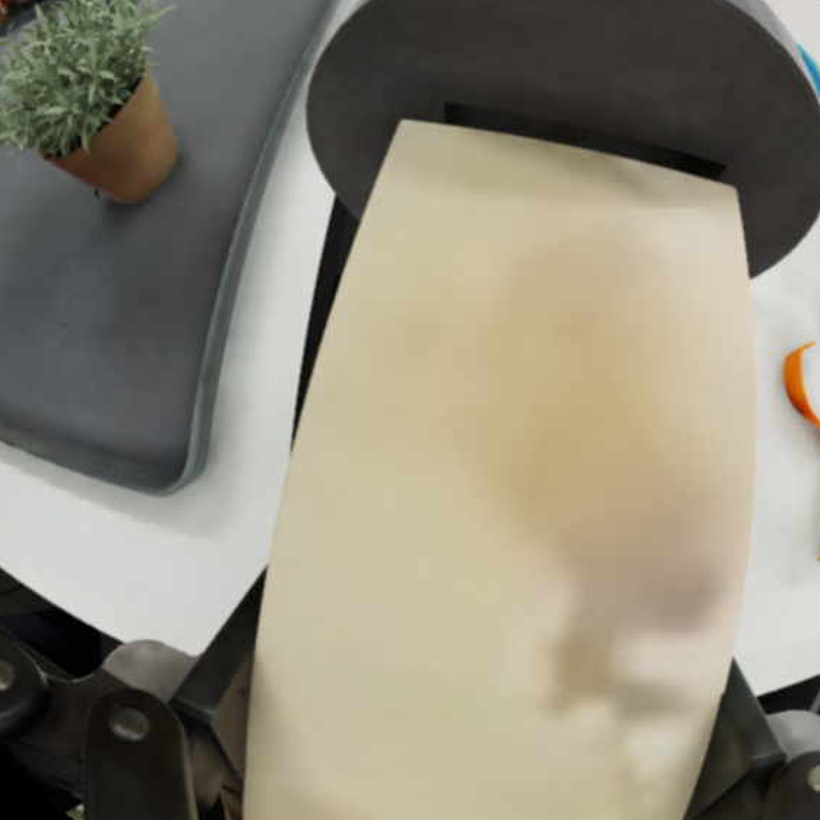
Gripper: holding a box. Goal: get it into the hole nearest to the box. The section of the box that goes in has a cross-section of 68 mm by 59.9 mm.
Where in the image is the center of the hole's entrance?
[559, 203]
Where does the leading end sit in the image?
[549, 229]
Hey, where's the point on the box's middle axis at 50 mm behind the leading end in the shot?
[521, 440]
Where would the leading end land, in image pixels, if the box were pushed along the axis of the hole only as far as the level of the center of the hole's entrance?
[556, 185]
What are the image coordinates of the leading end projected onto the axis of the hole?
[552, 246]
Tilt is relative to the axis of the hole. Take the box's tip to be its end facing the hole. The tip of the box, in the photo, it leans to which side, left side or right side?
left
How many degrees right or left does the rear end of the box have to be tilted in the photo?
2.0° left.
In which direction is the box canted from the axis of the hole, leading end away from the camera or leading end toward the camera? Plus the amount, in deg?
Away, 2.5 deg
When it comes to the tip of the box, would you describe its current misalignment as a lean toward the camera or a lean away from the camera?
Away
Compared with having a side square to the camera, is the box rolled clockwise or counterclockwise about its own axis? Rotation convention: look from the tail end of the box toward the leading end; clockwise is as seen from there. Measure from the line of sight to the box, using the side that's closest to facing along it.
Clockwise
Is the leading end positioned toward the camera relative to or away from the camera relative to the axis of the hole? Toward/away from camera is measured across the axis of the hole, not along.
Toward
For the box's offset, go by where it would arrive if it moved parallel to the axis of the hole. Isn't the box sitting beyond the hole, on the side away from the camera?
No
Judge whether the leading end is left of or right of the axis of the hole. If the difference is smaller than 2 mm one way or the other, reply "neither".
neither
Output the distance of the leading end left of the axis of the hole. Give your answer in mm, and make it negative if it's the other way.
+1
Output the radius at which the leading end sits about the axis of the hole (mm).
8 mm
